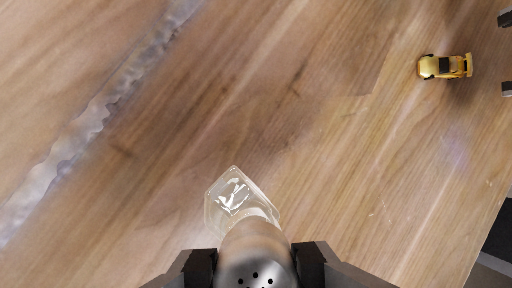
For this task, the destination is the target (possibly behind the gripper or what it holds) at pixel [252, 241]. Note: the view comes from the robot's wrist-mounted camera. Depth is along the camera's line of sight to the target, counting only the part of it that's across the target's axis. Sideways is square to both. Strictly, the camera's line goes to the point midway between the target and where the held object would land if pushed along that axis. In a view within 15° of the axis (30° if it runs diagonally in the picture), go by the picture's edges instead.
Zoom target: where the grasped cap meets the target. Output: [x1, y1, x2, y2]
[170, 168, 290, 288]
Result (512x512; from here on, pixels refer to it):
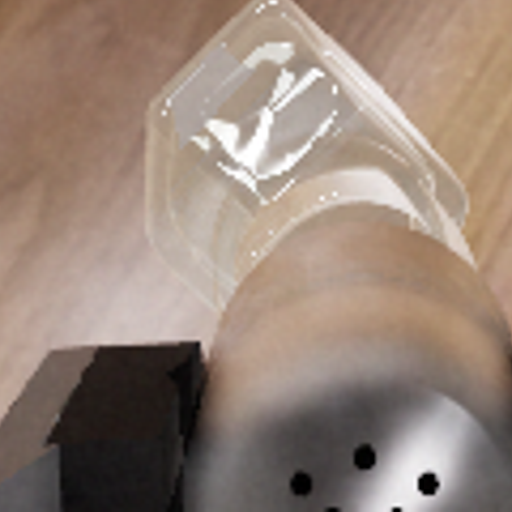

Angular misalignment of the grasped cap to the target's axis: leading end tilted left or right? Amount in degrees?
right, 12 deg

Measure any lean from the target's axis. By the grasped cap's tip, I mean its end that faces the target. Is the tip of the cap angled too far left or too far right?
Too far right

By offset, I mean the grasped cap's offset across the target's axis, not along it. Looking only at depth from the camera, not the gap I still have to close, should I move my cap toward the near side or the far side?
Toward the near side.

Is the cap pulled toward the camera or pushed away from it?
pushed

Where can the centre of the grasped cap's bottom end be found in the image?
(363, 374)

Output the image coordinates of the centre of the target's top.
(353, 314)

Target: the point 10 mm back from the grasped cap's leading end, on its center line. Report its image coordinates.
(363, 440)

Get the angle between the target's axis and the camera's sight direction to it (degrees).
30 deg

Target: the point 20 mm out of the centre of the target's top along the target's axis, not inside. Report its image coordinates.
(400, 431)

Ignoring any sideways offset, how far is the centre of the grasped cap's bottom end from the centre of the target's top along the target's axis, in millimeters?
5.4 mm

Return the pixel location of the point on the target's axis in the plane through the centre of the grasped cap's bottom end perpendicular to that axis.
(364, 340)

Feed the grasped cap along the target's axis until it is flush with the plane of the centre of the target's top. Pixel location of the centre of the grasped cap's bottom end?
(352, 346)

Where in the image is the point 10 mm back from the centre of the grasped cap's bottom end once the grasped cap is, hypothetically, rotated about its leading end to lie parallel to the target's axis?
(386, 437)
